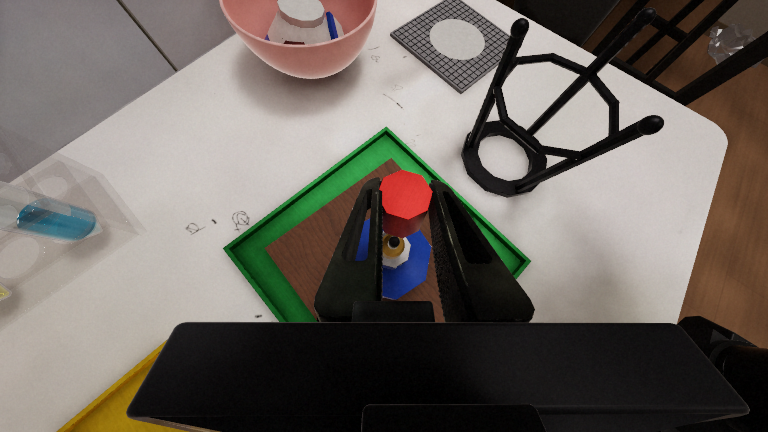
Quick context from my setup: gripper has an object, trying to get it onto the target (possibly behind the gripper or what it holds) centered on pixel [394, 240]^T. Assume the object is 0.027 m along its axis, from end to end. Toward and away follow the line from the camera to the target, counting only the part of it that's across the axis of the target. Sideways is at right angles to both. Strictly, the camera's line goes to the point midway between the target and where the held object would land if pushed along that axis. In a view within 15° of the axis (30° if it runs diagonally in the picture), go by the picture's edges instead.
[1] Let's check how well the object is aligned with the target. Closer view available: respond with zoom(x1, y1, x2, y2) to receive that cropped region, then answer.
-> zoom(360, 180, 460, 280)
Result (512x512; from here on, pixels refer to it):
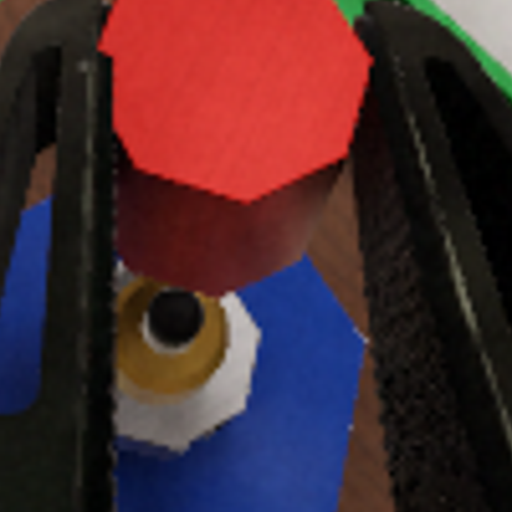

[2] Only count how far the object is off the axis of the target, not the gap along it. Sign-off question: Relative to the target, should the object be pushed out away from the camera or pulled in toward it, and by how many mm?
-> In toward the camera, 9 mm

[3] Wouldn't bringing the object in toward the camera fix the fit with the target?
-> Yes

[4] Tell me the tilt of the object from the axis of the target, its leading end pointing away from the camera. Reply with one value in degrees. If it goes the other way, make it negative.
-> -3

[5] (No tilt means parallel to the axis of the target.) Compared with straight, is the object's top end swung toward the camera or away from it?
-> The top end is swung away from the camera.

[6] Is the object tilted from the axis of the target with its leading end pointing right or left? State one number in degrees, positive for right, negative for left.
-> 4

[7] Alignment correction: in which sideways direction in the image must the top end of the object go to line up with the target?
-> Right
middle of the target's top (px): (177, 312)
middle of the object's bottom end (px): (205, 186)
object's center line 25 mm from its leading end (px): (228, 79)

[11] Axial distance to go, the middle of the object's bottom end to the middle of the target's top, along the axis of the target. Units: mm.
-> Unclear from nearly end-on: about 12 to 29 mm. A side view would help.
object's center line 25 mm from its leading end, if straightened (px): (241, 98)
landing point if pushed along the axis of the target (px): (185, 235)
